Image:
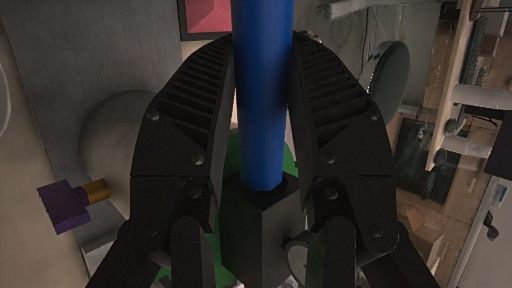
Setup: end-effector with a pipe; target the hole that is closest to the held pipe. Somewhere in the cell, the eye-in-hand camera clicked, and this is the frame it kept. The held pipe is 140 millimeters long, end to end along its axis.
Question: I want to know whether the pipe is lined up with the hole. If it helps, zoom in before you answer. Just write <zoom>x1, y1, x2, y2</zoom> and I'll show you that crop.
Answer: <zoom>140, 0, 390, 250</zoom>
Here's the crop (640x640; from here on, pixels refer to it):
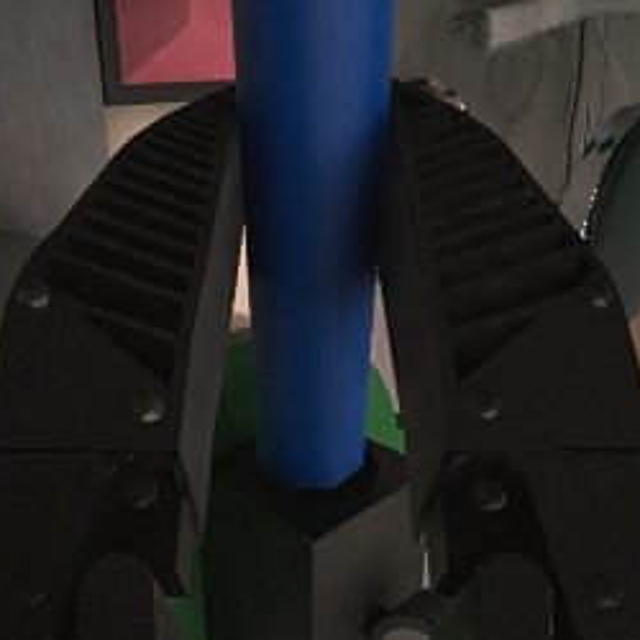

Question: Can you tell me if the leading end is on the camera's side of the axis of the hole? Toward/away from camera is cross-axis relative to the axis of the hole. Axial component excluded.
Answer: Yes

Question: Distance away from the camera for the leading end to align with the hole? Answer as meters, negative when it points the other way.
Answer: 0.0026

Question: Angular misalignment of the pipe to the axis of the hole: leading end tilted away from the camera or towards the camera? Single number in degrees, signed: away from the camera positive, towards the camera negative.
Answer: 14.9

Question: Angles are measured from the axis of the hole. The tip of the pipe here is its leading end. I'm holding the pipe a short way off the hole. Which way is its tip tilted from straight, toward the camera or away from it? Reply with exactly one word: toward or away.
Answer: away
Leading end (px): [310, 453]
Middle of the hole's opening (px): [312, 466]
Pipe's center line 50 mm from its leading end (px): [311, 251]
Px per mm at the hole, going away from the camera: 2.4
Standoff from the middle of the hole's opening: 0.0050 m
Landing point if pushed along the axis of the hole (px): [310, 473]
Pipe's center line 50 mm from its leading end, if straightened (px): [313, 224]
